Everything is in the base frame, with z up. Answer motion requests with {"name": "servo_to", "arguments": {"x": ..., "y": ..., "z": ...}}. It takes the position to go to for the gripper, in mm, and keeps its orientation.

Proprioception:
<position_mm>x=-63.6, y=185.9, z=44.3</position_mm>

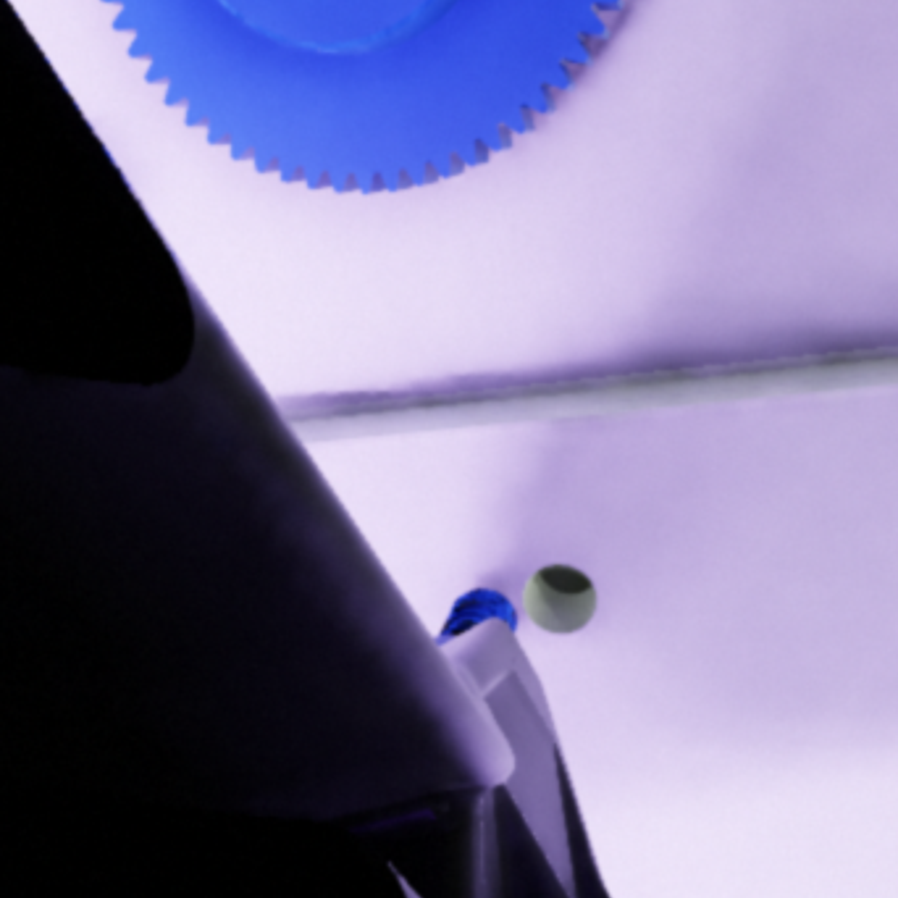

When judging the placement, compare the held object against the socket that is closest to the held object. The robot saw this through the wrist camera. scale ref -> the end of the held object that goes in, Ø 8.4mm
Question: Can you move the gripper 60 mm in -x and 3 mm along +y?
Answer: {"name": "servo_to", "arguments": {"x": -123.6, "y": 188.9, "z": 44.3}}
